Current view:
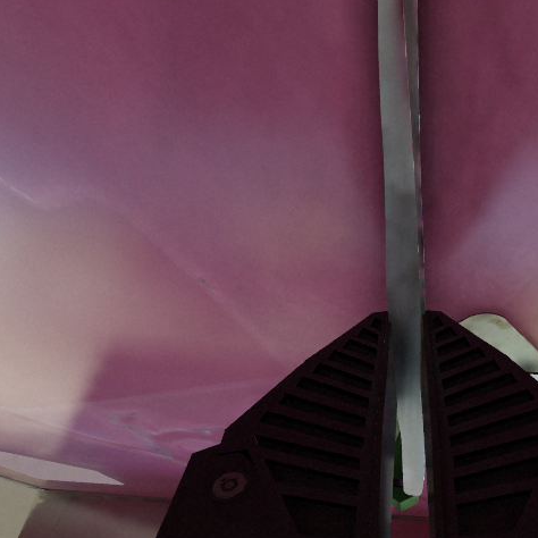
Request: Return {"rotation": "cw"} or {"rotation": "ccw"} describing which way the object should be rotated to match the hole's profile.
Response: {"rotation": "ccw"}

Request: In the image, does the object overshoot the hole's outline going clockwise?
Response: Yes.

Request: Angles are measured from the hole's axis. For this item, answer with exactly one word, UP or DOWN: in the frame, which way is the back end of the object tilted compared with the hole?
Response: UP

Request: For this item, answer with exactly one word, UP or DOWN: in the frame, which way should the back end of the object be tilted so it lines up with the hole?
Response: DOWN

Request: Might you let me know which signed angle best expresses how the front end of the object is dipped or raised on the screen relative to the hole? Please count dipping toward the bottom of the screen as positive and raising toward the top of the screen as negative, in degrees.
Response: +15°

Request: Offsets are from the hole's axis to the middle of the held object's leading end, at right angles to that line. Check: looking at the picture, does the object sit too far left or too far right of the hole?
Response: Too far right

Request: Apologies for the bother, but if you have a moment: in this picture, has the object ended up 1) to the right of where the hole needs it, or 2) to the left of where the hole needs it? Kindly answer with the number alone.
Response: 1

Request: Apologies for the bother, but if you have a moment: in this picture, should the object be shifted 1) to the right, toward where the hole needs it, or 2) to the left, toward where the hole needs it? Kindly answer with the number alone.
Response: 2

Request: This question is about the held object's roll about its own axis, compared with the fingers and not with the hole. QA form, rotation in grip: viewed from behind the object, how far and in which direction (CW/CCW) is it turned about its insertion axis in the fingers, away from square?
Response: 9° CW

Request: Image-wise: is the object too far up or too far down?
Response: Too far down
